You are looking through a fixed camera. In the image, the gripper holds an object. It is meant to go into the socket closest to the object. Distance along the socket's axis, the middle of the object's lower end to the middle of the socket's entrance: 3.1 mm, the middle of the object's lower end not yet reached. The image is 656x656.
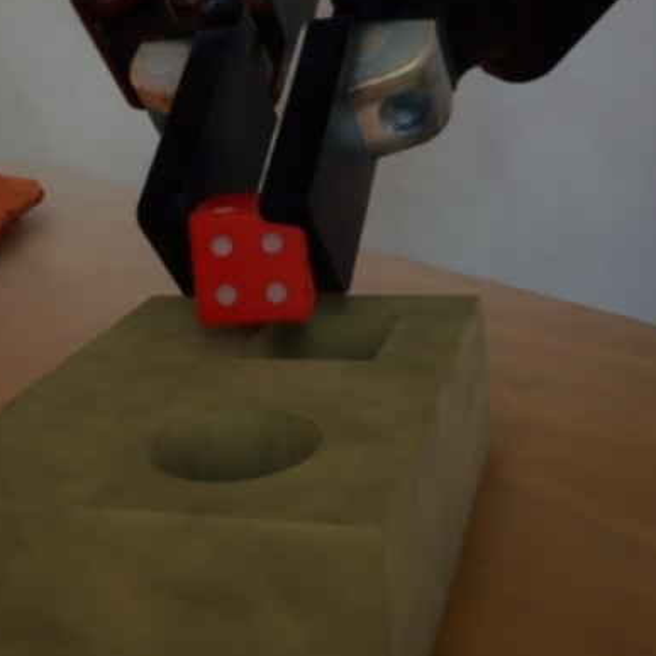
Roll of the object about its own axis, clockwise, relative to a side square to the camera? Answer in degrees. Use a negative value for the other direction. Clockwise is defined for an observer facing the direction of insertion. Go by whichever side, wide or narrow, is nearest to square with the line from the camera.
7.9

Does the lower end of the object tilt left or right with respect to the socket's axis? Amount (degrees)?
0.6 degrees left

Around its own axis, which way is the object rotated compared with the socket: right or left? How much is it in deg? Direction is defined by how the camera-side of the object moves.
11.8 degrees right

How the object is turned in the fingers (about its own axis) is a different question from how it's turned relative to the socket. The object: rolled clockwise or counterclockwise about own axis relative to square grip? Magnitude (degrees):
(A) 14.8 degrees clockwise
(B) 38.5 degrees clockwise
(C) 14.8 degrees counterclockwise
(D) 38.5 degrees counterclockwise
C

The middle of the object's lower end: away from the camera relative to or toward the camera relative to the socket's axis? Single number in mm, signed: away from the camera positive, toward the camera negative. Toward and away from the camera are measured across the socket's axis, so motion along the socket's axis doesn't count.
5.4

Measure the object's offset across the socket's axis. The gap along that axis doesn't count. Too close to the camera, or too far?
Too far.
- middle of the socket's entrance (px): x=320, y=335
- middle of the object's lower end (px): x=260, y=308
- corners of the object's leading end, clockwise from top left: x=215, y=295, x=317, y=290, x=310, y=321, x=198, y=327
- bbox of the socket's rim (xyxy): [232, 314, 401, 361]
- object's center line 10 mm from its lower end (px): x=254, y=240
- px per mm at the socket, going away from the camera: 2.3
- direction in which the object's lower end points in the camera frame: [0.09, 0.98, 0.19]
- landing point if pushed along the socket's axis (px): x=262, y=329
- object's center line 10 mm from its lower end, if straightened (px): x=253, y=240
